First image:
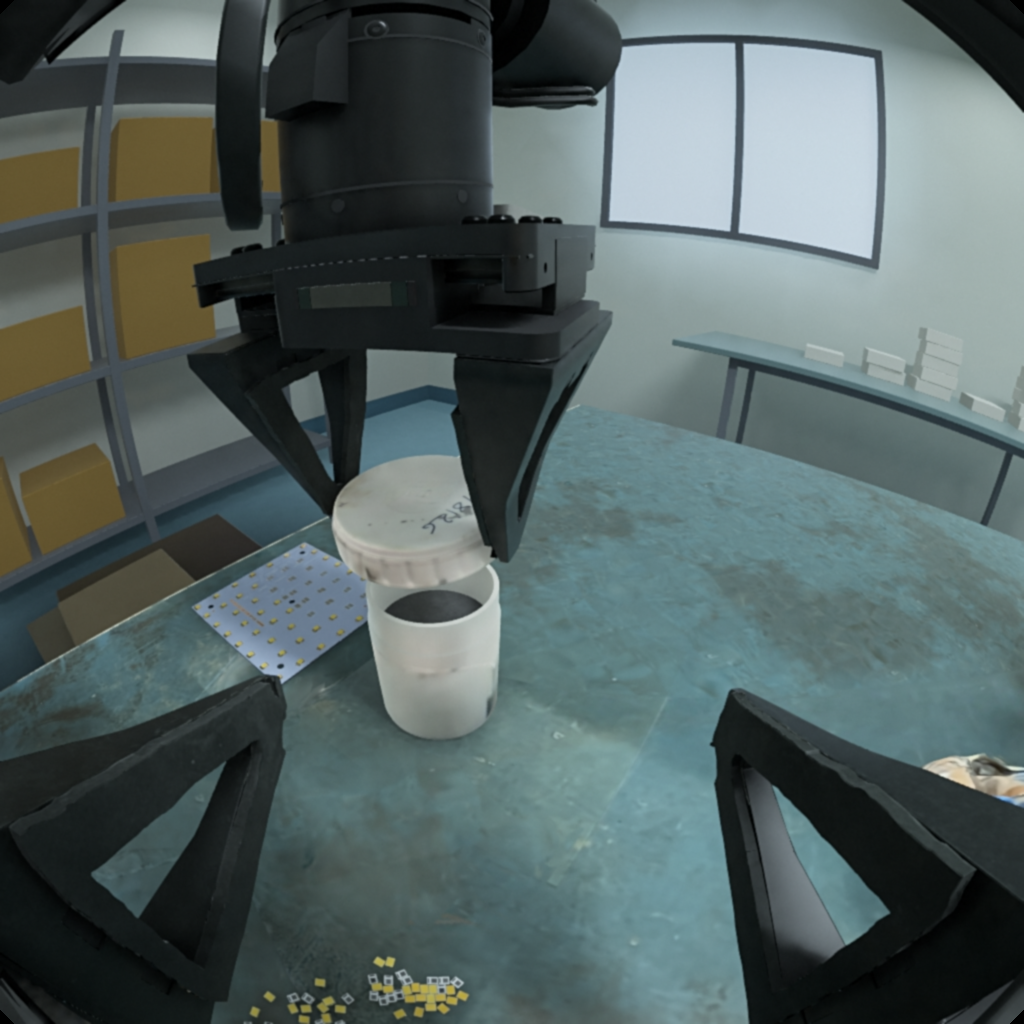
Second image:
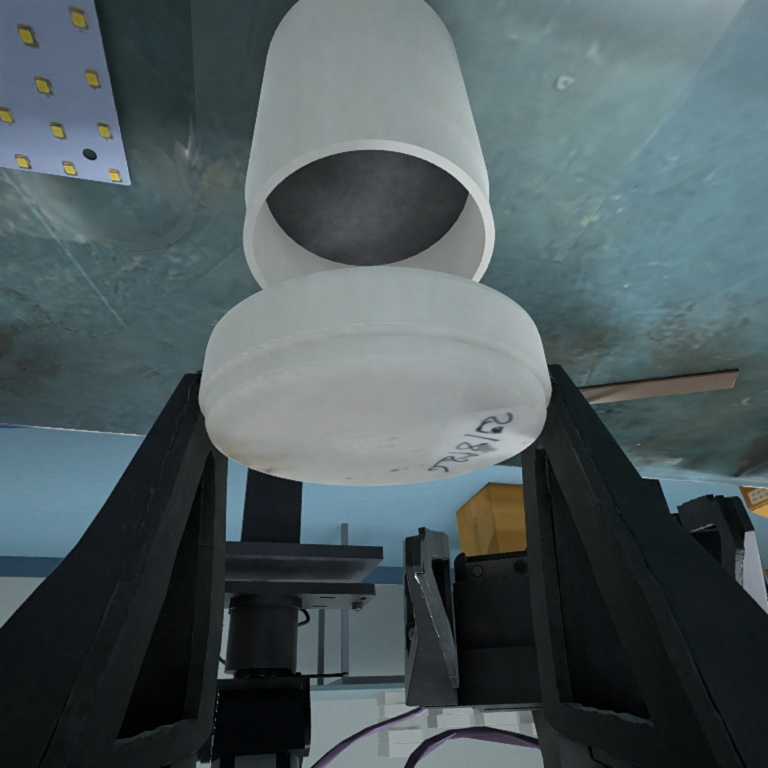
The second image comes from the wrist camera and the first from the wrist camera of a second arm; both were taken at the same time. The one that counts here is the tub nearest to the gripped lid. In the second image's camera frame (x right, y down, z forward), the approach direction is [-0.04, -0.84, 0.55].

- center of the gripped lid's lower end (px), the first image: (423, 531)
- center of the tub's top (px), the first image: (432, 583)
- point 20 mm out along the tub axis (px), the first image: (429, 539)
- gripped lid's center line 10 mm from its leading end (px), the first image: (420, 508)
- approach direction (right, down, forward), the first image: [-0.04, 0.88, 0.47]
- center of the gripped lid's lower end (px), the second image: (375, 366)
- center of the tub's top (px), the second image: (370, 254)
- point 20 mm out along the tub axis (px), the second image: (373, 327)
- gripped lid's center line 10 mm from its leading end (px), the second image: (376, 413)
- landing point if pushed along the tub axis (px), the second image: (371, 270)
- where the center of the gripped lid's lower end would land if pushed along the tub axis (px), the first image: (427, 589)

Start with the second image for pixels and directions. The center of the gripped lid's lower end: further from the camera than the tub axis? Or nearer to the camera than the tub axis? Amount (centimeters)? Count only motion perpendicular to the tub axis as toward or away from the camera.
0.5 cm further

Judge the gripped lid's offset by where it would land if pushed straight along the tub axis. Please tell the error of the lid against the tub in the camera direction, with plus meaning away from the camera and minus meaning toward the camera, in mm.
+5 mm

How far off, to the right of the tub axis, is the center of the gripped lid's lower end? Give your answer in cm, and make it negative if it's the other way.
0.0

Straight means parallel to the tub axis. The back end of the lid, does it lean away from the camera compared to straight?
Yes

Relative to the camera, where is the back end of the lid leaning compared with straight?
Away from the camera

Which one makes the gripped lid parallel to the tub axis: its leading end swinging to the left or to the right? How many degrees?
1° left

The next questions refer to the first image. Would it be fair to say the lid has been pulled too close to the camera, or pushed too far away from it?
pulled

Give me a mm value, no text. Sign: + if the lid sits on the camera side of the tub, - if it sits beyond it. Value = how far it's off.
4
